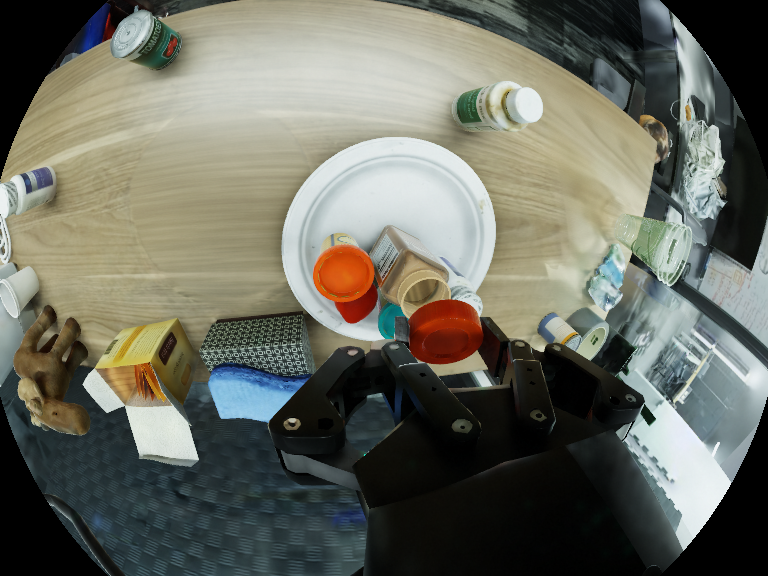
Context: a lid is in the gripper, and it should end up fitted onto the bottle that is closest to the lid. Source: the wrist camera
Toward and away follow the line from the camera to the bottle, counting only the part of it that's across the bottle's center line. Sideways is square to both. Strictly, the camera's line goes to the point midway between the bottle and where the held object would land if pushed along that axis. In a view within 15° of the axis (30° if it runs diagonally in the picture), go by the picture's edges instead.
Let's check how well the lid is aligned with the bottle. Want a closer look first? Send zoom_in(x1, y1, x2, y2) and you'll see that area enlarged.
zoom_in(360, 250, 490, 380)
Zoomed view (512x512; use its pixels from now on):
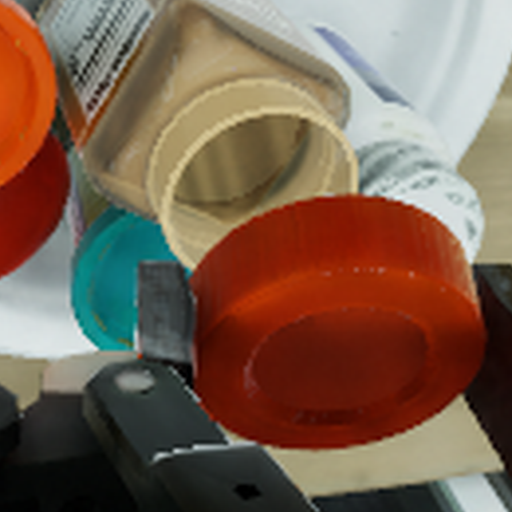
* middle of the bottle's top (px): (263, 199)
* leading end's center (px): (328, 297)
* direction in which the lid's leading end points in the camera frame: [0.01, -0.65, 0.76]
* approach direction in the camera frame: [-0.20, -0.47, 0.86]
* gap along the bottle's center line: 33 mm
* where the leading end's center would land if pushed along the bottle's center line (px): (259, 189)
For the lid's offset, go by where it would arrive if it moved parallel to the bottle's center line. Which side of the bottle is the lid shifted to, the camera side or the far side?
The camera side, 2 mm.
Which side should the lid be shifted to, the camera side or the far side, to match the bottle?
The far side, 2 mm.
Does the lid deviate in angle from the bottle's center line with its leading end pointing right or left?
right
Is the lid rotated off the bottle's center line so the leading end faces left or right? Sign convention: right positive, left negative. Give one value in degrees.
17
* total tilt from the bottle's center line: 17°
